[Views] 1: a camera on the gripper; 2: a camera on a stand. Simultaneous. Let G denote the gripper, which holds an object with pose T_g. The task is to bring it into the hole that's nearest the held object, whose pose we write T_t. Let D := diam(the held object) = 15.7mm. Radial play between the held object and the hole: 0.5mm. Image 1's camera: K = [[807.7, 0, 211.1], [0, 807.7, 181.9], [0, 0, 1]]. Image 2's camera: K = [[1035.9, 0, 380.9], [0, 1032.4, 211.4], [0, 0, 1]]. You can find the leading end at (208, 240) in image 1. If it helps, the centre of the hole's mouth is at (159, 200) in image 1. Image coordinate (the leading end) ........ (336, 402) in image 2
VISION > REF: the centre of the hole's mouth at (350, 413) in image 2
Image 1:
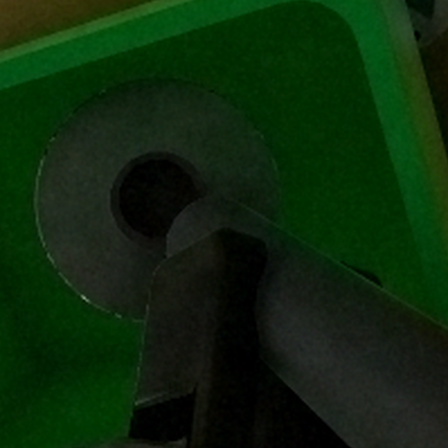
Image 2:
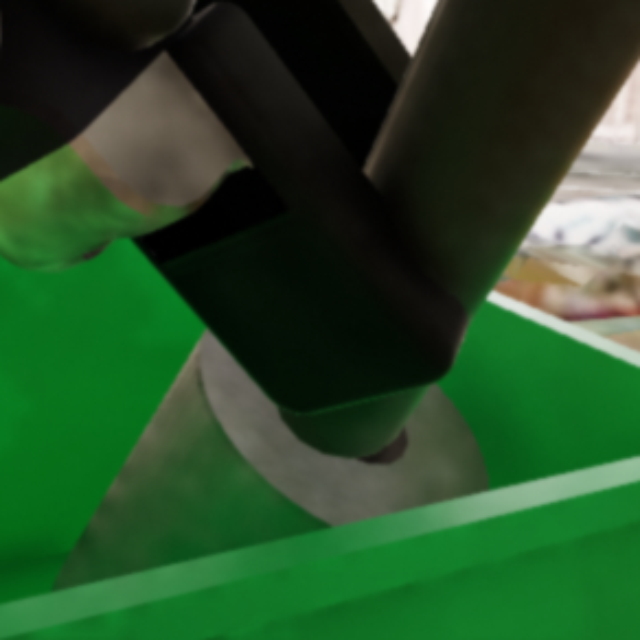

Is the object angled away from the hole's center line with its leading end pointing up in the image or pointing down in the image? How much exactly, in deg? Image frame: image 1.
Up, 13 deg

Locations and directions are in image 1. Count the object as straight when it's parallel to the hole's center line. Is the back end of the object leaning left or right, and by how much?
Right, 18°

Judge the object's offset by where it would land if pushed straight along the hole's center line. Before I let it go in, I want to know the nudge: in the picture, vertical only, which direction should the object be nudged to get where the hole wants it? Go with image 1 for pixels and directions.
Up

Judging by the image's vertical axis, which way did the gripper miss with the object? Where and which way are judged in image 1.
Down

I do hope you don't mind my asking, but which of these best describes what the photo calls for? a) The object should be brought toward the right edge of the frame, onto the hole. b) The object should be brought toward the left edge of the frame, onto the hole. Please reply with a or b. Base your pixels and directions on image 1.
b

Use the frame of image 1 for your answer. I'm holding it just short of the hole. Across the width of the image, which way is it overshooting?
To the right.
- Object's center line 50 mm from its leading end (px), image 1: (379, 372)
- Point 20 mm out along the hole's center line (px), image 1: (160, 201)
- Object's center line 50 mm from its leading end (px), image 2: (506, 86)
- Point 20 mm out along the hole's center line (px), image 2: (433, 297)
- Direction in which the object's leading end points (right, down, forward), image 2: [-0.31, 0.65, 0.70]
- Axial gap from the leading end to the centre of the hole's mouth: 6.7 mm
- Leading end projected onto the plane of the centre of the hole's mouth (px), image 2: (309, 441)
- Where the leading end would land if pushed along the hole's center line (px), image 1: (206, 238)

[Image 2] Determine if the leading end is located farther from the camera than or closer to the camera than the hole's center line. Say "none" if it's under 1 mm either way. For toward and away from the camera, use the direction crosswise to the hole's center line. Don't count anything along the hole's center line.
Closer

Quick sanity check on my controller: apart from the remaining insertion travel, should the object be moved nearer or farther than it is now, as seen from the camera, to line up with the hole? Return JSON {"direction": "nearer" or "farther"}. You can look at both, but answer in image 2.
{"direction": "farther"}
